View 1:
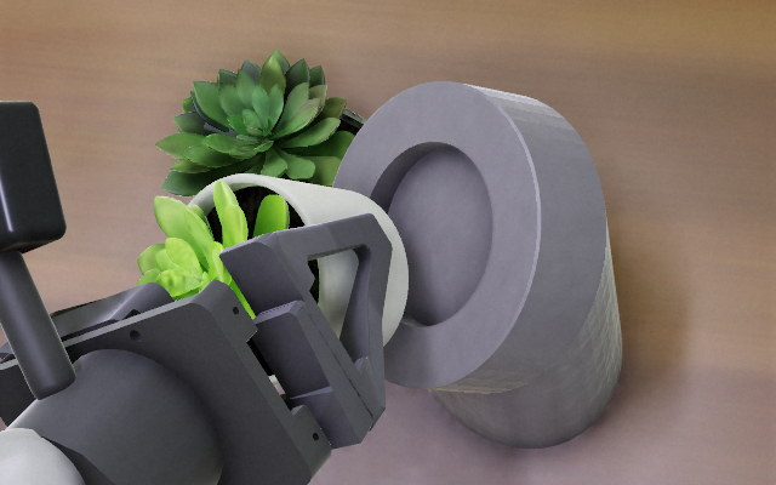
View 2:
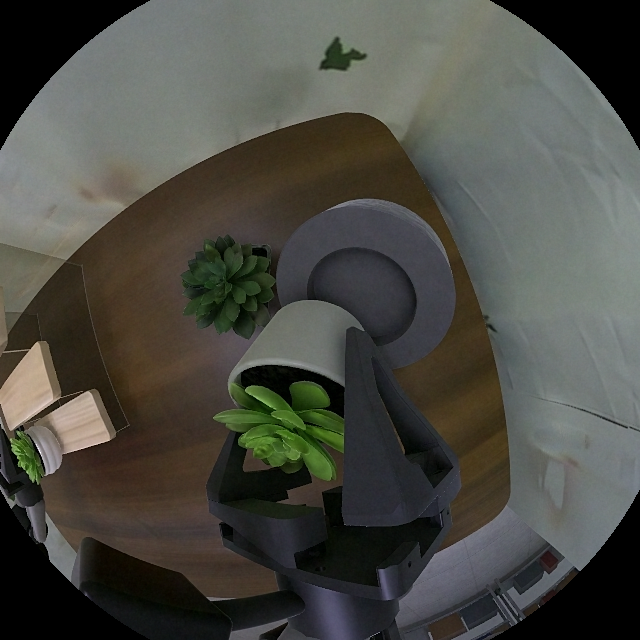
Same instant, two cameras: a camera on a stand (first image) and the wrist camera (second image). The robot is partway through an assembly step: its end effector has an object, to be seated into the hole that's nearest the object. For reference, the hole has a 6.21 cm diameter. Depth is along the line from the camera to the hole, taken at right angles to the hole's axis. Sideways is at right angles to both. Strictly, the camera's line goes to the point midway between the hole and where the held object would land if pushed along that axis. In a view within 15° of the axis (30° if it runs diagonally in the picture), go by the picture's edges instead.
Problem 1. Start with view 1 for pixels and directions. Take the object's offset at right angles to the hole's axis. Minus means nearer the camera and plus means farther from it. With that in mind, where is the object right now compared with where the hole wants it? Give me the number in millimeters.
+29.3 mm
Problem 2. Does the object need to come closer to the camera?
Yes.
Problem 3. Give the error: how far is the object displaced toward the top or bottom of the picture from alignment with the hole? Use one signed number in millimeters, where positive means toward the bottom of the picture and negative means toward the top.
+17.8 mm
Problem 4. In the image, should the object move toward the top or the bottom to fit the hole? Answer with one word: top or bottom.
top
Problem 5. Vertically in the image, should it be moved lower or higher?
Higher
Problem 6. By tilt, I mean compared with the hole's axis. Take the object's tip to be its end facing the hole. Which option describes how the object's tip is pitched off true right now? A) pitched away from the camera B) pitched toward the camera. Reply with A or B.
A
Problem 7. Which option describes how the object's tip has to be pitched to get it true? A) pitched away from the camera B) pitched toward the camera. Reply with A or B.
B
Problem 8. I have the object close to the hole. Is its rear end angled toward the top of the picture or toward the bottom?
Bottom
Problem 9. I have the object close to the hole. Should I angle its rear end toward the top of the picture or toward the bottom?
Top
